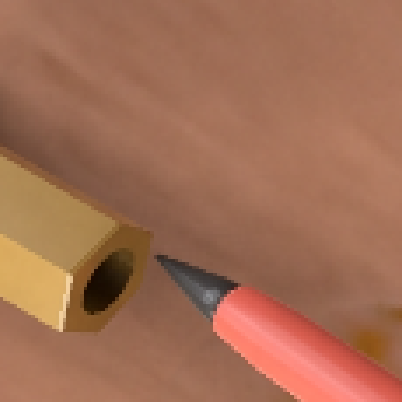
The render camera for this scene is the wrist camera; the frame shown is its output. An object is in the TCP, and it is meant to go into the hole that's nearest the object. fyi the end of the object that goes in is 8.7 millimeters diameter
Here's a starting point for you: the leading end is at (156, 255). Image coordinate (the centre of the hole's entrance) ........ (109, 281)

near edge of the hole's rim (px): (92, 272)
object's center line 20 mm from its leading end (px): (270, 334)
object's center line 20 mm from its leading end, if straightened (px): (285, 330)
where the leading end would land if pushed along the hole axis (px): (138, 245)
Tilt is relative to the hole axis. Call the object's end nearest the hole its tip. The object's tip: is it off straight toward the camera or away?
Away, by 10°.
